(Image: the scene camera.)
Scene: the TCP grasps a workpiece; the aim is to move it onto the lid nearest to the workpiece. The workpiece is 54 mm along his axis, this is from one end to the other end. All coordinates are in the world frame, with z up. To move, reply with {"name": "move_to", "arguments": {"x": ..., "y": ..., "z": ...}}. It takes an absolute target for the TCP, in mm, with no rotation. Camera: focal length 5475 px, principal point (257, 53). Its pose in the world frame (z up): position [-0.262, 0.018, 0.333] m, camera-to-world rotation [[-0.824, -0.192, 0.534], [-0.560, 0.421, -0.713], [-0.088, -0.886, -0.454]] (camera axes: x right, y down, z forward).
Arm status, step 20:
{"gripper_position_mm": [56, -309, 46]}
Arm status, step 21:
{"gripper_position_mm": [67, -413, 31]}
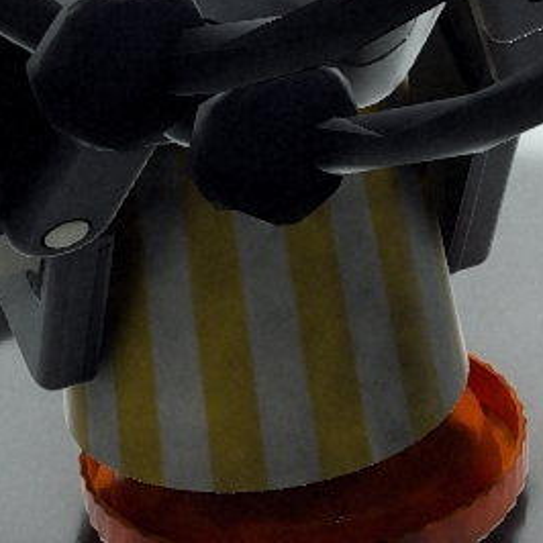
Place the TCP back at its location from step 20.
{"name": "move_to", "arguments": {"x": 56, "y": -309, "z": 46}}
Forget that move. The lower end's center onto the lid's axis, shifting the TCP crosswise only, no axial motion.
{"name": "move_to", "arguments": {"x": 67, "y": -419, "z": 31}}
